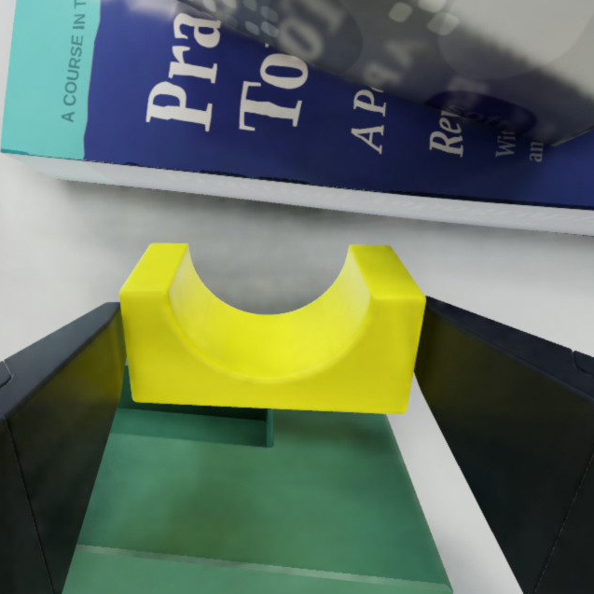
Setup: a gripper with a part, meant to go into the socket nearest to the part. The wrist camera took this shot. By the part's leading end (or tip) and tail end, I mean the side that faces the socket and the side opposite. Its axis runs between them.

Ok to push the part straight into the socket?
No. Swing the part's tail end 4° to the right, pivoting on its leading end. Shift the part 26.3 mm to the left and 13.1 mm away from the viewer. Then guide it straight in.

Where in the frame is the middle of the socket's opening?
[164, 399]

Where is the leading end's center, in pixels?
[265, 371]

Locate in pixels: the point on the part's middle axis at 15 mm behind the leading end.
[266, 318]

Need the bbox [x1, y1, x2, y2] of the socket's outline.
[37, 361, 274, 448]

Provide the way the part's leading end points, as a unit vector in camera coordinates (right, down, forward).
[0.03, 0.91, 0.42]

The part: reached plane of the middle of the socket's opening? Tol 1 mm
no

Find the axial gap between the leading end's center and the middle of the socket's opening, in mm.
19.6

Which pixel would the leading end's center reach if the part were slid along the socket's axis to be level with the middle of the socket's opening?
[259, 434]
